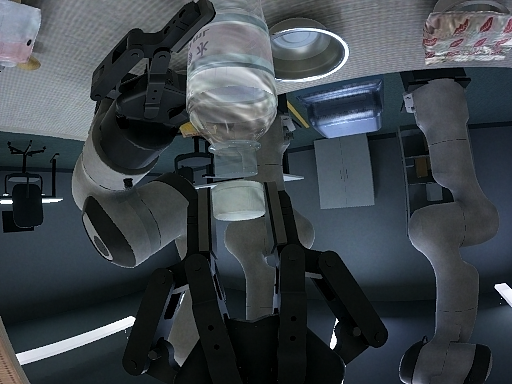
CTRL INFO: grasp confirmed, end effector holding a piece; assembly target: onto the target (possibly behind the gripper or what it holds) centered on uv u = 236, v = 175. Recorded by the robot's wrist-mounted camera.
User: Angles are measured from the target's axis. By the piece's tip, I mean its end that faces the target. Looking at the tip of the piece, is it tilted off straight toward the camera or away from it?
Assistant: Away
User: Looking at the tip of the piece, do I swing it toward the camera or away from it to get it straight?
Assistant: Toward
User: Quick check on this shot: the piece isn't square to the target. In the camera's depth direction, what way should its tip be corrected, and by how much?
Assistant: Toward the camera, 14°
